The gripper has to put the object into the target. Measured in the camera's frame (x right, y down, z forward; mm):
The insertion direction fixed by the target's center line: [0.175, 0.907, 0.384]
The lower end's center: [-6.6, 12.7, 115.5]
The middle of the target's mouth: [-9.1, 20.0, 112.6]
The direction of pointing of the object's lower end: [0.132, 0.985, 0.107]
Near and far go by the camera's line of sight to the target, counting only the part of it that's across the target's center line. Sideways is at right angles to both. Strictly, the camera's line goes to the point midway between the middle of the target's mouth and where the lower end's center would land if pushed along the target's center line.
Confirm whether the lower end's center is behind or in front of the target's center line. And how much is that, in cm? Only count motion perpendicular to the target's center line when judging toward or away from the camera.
Behind, 0.48 cm
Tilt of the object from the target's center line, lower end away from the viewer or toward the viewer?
Toward
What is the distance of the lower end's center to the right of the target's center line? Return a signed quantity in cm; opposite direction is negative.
+0.44
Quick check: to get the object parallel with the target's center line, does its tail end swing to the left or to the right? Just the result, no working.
Left
